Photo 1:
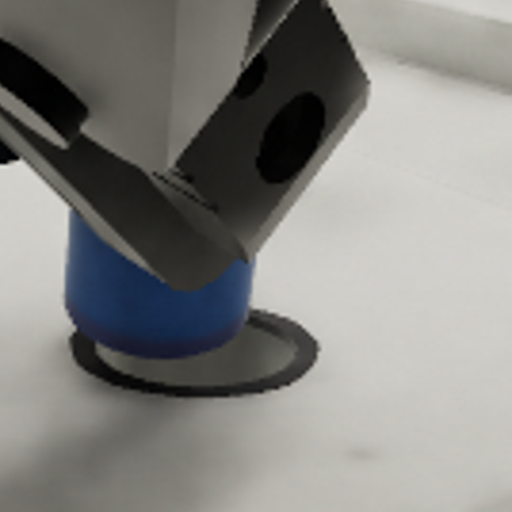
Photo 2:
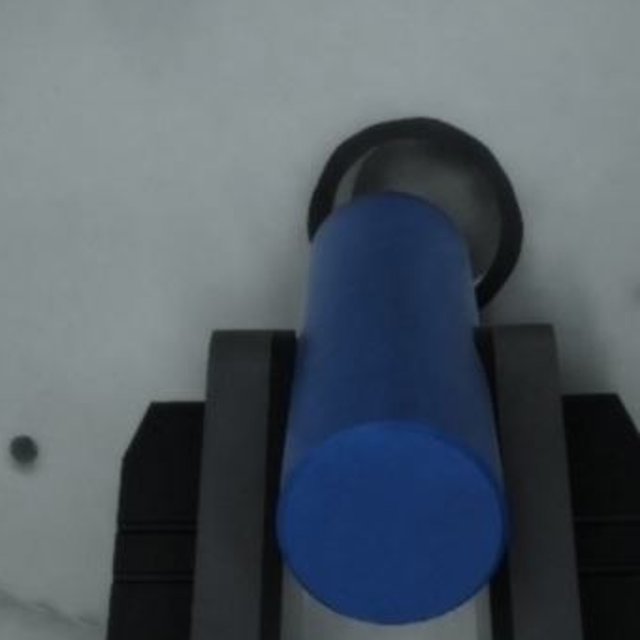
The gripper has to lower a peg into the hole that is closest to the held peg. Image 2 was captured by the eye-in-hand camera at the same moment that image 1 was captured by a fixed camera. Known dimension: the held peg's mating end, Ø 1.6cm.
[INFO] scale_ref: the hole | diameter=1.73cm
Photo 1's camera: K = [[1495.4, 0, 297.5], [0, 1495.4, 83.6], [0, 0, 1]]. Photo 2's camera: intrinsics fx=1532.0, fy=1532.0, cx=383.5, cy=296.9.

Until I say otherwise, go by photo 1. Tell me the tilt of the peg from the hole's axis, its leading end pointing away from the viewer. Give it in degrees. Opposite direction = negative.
15
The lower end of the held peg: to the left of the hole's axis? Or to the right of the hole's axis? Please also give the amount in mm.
Left, 3.6 mm
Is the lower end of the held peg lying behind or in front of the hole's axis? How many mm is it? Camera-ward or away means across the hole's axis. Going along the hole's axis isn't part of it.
In front, 1.3 mm
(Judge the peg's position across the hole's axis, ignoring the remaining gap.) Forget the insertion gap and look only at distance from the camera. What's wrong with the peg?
Too close to the camera.
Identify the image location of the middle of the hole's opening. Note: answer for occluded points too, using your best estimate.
(197, 345)
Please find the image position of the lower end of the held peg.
(156, 304)
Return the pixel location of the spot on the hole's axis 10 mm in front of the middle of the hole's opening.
(201, 236)
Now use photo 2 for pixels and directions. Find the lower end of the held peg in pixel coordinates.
(388, 266)
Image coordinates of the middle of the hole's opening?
(414, 224)
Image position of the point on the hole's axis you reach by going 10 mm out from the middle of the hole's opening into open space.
(391, 244)
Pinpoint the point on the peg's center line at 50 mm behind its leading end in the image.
(388, 527)
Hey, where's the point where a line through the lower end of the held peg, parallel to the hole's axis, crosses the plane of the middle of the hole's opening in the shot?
(398, 257)
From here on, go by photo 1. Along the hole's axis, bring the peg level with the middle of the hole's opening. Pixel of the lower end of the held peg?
(155, 350)
